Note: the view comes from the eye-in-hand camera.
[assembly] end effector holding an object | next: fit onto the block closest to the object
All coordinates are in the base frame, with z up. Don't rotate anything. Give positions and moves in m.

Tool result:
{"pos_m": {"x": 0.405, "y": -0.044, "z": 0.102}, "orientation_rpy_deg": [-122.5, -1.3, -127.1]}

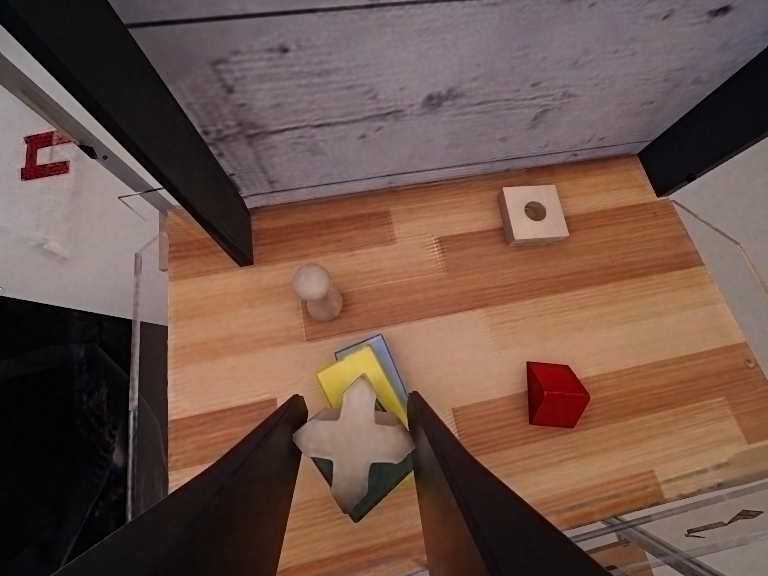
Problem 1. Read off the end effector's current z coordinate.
0.102 m
